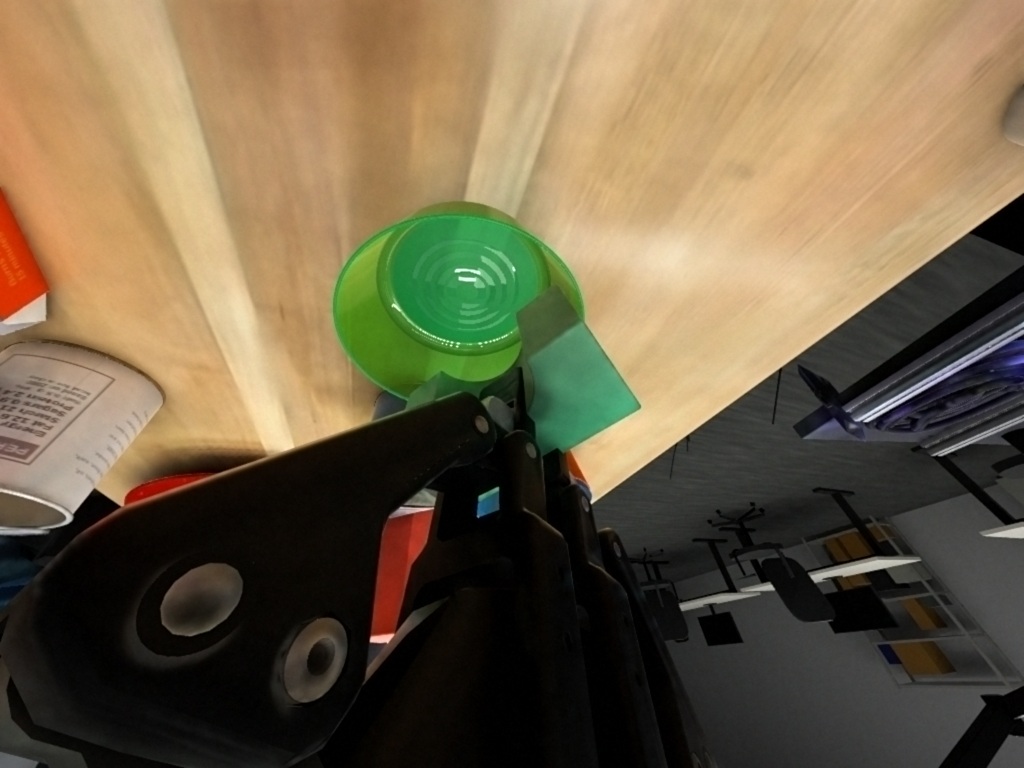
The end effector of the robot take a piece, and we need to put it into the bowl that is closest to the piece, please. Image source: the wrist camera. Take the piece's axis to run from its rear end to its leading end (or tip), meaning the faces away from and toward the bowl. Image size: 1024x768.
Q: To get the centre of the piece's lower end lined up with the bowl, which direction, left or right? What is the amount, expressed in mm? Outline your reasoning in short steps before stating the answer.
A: Leading end at (506, 374), bowl at (465, 341)
Gap along the axis ≈ 31.9 mm
Pushed straight in, it lands at (501, 325)
Its miss has a component of 36.8 px right
Scale that way ≈ 2.05 px/mm
Offset = 36.8 / 2.05 = 18.0 mm
Final answer: 18.0 mm left

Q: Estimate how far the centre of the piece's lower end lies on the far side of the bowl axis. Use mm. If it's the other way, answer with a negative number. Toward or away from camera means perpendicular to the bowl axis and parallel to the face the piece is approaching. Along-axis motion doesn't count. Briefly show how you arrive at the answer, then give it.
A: Leading end at (506, 374), bowl at (465, 341)
Gap along the axis ≈ 31.9 mm
Pushed straight in, it lands at (501, 325)
Its miss has a component of 15.1 px towards the camera
Scale that way ≈ 1.58 px/mm
Offset = 15.1 / 1.58 = 9.6 mm
Final answer: -9.6

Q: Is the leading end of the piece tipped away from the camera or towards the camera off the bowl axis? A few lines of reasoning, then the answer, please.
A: If it were straight, the piece would be seen about 48° from end-on
It's seen about 31° from end-on
Its rear end leans 48 - 31 = 17° towards the camera, so its leading end points away from the camera
Final answer: away
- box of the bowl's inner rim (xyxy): [338, 218, 581, 410]
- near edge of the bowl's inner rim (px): (454, 217)
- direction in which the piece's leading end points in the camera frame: [-0.07, -0.54, 0.84]
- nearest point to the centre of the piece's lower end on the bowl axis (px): (464, 390)
